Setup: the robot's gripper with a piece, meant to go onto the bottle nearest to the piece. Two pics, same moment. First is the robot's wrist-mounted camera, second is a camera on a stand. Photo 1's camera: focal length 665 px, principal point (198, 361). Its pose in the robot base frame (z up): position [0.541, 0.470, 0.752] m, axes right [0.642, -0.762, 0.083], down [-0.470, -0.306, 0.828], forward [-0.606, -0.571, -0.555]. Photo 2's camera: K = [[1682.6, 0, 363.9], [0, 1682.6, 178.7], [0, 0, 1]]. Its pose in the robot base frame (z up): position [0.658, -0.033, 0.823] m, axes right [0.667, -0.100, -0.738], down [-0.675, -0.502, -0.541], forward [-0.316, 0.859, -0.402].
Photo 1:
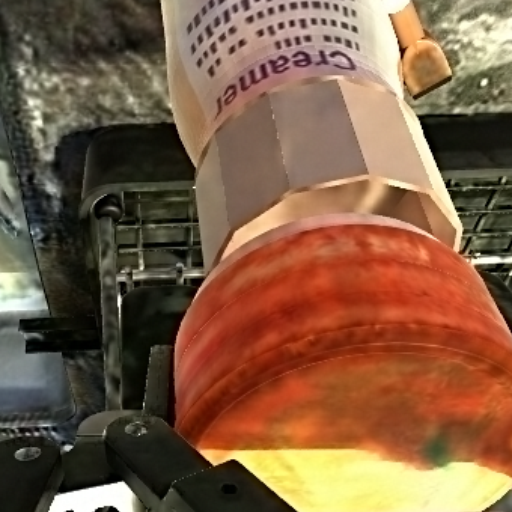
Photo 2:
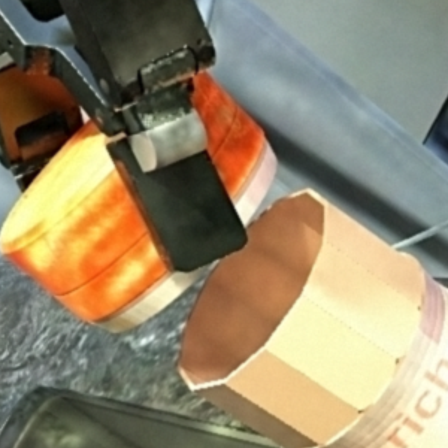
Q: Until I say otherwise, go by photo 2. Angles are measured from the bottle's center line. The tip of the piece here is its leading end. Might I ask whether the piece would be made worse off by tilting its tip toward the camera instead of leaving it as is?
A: Yes
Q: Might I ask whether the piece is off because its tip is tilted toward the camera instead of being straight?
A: Yes
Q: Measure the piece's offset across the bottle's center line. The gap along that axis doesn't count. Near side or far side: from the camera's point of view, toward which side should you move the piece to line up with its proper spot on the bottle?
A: Near side
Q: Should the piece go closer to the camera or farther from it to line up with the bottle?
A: Closer
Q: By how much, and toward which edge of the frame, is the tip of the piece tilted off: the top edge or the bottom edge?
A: 9° toward the bottom edge
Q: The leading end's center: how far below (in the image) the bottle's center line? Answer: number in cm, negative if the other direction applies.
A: -0.12
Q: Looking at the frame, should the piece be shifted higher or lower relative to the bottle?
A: Lower
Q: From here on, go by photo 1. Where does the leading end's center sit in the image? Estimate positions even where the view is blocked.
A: (324, 332)
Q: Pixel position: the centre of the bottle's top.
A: (331, 274)
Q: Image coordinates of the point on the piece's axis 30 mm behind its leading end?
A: (347, 434)
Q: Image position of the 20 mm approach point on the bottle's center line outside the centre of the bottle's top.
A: (348, 338)
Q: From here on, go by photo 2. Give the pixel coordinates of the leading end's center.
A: (191, 240)
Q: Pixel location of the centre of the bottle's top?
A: (251, 286)
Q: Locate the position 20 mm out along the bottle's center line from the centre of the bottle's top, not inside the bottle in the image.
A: (195, 248)
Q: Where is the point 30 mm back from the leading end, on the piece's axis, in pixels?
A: (112, 167)
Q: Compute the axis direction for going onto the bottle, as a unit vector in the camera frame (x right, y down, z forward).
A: [0.74, 0.54, 0.40]
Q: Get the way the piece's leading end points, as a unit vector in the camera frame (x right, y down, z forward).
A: [0.68, 0.67, 0.29]
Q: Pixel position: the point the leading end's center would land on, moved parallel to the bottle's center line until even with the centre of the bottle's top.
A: (246, 278)
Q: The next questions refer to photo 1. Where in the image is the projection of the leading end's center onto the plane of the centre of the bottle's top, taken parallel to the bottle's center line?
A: (310, 269)
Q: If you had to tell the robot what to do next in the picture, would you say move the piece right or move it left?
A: I'd say move it right.
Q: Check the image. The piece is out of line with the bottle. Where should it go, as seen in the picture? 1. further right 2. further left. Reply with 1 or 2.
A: 1
